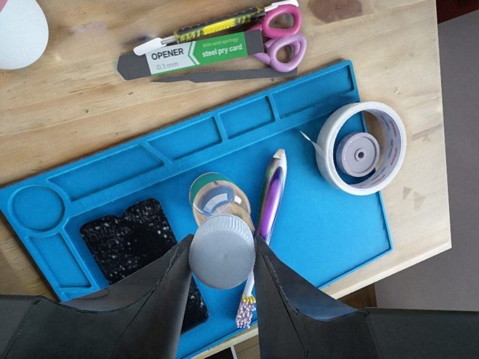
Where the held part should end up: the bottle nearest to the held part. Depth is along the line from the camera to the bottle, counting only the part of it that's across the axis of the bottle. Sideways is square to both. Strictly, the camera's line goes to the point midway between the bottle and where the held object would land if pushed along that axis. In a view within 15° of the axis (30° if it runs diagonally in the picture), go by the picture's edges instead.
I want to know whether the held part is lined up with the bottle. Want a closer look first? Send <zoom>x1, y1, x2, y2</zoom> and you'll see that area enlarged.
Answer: <zoom>160, 160, 300, 300</zoom>
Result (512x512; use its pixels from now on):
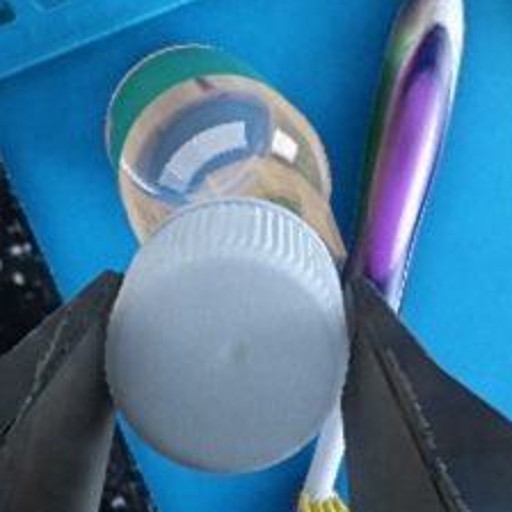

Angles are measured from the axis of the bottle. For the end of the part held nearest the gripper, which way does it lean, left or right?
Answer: left

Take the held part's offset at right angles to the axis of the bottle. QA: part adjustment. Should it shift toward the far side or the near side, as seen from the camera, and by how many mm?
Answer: Far side, 11.1 mm

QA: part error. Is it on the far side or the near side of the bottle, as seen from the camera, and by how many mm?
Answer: Near side, 11.1 mm

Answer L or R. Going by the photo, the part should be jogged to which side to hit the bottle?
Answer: R

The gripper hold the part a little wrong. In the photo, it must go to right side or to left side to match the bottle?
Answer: Right side

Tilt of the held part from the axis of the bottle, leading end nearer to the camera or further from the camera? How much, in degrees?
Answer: Further, 11°

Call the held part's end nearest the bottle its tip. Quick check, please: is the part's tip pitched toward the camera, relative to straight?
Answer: No

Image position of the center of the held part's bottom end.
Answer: [233, 300]

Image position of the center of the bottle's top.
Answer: [275, 259]

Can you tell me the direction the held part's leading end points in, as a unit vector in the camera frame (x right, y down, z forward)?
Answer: [-0.02, -0.11, 0.99]

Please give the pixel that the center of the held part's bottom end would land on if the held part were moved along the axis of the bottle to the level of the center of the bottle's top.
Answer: [201, 235]

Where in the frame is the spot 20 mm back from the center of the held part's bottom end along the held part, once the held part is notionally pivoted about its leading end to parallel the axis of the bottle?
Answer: [264, 363]
